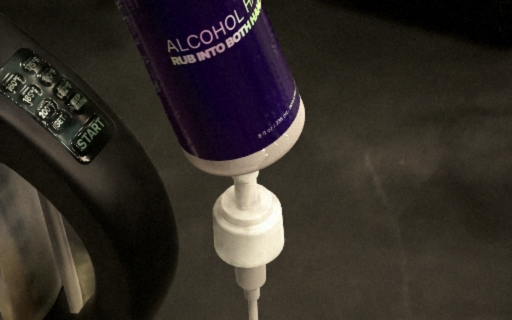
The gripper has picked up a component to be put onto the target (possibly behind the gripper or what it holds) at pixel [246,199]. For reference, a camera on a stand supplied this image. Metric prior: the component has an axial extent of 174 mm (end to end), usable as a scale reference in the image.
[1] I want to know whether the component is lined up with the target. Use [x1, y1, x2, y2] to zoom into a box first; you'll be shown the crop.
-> [90, 0, 370, 280]
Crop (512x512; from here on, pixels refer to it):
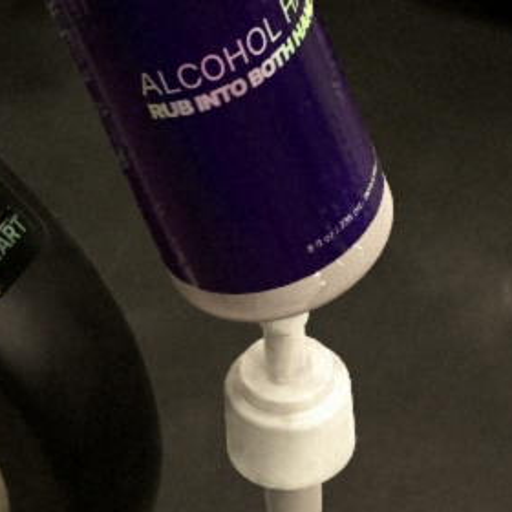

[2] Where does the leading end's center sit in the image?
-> (286, 247)

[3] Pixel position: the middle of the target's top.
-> (285, 364)

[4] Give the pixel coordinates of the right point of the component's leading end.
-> (391, 219)

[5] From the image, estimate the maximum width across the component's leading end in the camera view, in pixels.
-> 219 px

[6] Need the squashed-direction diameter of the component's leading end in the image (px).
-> 143 px

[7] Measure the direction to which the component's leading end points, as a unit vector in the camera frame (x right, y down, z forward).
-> [0.29, 0.69, 0.66]

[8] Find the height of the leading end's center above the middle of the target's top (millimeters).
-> 34.1 mm

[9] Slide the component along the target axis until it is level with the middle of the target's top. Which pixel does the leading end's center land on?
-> (293, 363)

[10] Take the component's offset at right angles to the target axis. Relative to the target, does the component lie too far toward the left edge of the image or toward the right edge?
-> It lies too far toward the right edge.

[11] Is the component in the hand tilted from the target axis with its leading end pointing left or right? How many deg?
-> Right, 15°

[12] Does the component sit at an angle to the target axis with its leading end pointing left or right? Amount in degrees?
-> Right, 15°

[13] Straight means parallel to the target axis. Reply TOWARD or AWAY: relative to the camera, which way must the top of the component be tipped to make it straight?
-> TOWARD

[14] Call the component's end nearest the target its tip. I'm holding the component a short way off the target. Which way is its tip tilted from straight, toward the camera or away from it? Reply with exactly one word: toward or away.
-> toward
